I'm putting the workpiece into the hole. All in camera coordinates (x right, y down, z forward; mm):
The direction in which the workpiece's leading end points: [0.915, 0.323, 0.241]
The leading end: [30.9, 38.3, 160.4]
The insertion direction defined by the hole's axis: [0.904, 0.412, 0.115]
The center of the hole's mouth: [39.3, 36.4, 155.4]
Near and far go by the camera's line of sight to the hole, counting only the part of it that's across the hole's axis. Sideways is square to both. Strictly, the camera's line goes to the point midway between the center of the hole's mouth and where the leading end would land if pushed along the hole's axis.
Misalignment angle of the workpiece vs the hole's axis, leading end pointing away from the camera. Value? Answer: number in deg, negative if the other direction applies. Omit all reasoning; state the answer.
7

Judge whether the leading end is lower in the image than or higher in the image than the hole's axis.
Lower

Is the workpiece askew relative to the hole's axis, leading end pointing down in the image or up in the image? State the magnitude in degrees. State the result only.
6 degrees up

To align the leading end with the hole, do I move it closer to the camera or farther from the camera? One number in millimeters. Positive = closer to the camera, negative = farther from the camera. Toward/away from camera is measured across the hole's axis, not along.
6
